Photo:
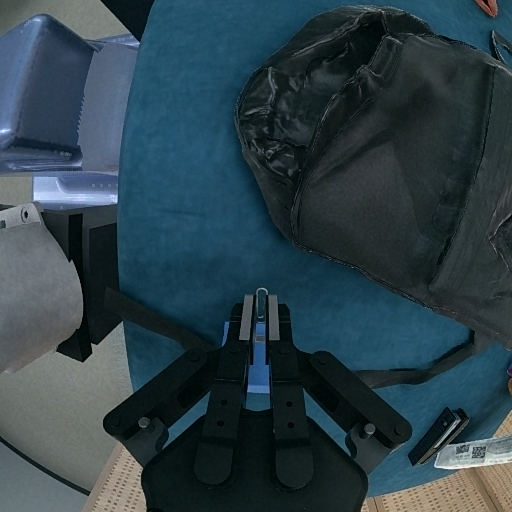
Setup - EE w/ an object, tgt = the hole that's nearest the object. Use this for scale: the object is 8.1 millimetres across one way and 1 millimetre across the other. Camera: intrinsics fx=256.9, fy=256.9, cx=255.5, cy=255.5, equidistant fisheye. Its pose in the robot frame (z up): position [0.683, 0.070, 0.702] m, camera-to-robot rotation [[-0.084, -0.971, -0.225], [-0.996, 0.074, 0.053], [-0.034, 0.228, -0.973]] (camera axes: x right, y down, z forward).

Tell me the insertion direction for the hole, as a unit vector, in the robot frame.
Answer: [-0.83, 0.10, -0.54]
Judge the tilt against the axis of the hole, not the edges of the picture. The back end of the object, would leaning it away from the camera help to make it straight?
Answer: No
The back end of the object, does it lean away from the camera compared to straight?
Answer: Yes
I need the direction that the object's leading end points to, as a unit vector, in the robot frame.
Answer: [-0.94, 0.08, -0.32]
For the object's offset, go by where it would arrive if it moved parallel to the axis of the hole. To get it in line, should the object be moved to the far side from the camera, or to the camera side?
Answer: To the far side from the camera, 1.9 mm.
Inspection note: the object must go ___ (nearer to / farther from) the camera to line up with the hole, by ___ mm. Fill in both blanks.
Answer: Farther from, 1.9 mm
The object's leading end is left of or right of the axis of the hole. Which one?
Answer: left
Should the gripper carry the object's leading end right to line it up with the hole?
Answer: yes
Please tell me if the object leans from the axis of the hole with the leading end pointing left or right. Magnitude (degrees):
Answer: 2 degrees right
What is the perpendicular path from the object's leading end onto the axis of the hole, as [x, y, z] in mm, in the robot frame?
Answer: [0.8, -2.3, -1.6]
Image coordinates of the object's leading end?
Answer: (260, 323)
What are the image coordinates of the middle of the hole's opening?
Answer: (263, 338)
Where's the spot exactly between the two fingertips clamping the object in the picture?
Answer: (260, 313)
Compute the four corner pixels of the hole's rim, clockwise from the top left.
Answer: (255, 335), (270, 336), (270, 342), (255, 341)
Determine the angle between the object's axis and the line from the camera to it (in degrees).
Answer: 43
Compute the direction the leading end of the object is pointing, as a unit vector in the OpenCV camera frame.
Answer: [0.01, 0.85, 0.52]
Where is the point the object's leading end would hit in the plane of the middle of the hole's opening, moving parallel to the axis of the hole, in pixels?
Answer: (260, 340)
